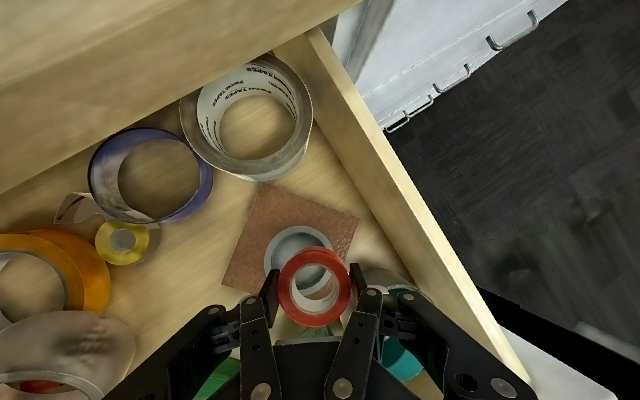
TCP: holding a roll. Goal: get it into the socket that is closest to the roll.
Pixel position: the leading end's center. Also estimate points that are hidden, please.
[315, 279]
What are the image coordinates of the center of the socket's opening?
[299, 261]
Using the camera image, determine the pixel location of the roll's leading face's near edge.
[310, 246]
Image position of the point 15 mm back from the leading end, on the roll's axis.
[314, 286]
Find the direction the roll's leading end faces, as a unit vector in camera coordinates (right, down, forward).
[0.02, 0.05, 1.00]
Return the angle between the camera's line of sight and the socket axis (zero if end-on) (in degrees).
15 deg
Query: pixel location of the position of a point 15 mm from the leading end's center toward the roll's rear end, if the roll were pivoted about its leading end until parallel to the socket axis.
[316, 286]
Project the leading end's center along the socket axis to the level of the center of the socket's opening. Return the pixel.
[312, 267]
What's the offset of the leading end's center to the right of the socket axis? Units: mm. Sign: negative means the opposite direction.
10.7
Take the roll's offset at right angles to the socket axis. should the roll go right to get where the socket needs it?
no
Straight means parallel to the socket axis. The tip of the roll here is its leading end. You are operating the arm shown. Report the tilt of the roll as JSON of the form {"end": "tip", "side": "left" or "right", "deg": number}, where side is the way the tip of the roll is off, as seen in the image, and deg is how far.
{"end": "tip", "side": "right", "deg": 7}
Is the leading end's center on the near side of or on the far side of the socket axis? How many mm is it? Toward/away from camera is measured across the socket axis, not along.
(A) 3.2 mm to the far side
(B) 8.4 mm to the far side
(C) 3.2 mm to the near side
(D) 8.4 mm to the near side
B
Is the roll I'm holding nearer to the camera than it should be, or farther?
It's farther than it should be.
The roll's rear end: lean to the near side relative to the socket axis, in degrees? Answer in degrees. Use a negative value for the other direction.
3
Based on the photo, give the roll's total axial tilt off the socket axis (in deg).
8 deg
